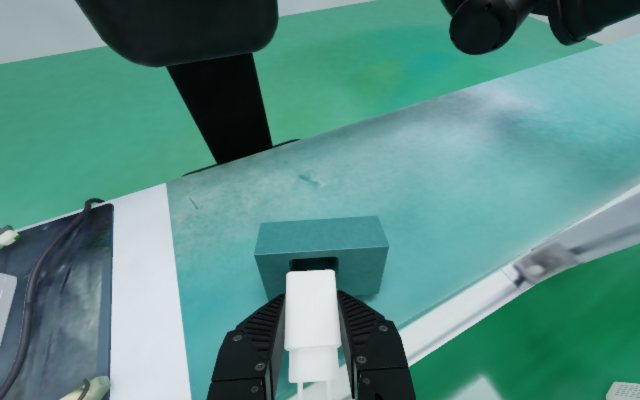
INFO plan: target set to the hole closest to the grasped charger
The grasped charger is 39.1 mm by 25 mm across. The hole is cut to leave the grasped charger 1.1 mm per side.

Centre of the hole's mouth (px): (314, 268)
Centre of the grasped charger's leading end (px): (310, 274)
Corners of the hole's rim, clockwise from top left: (288, 259), (338, 256), (338, 276), (291, 279)
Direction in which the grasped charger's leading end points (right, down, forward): [-0.06, -0.81, 0.58]
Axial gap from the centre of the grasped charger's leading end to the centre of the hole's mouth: 4.3 mm
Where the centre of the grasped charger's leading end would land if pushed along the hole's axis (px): (310, 270)
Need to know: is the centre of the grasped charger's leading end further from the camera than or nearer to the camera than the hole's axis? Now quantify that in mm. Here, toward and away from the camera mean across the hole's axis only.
Further, 2.9 mm
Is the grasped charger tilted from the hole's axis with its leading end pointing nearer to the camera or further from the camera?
Nearer
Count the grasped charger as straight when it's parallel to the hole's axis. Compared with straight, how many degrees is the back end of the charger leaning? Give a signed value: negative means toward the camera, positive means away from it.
+18°
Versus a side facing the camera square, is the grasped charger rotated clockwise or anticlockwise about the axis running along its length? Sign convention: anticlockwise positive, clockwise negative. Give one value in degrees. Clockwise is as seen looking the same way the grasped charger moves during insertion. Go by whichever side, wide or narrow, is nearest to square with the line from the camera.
1
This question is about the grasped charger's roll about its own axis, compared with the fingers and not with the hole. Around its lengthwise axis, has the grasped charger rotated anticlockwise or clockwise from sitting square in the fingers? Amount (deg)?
0°
